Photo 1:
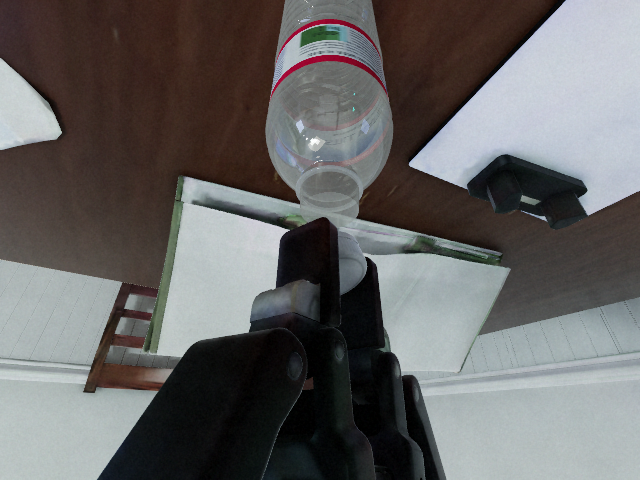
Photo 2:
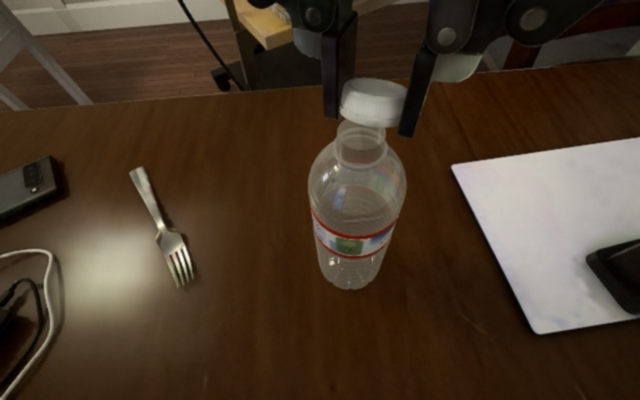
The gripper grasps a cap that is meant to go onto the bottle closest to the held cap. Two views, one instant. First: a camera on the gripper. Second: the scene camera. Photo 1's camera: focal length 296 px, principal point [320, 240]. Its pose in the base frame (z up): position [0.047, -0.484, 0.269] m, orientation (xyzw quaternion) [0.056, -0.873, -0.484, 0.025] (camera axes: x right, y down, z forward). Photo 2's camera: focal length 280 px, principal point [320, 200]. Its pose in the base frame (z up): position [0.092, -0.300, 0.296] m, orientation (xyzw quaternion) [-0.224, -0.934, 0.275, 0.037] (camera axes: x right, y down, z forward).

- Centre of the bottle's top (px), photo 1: [329, 211]
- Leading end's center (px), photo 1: [325, 256]
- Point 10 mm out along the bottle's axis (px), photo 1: [329, 231]
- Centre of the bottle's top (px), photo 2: [361, 131]
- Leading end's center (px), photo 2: [371, 114]
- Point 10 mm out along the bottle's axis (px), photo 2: [362, 116]
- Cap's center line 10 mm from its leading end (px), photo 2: [376, 90]
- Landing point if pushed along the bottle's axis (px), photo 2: [368, 142]
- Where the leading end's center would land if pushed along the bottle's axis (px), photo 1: [325, 222]
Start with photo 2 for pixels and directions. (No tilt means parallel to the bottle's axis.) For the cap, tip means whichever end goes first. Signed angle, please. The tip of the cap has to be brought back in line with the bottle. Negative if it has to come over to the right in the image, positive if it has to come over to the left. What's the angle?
-5°
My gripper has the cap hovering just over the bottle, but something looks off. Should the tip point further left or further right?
Further right.
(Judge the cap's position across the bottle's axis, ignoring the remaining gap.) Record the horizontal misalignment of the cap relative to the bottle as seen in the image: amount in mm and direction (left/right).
3.8 mm right
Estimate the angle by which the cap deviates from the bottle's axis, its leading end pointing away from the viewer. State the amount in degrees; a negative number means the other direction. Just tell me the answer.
-21
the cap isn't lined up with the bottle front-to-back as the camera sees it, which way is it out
forward, toward the camera
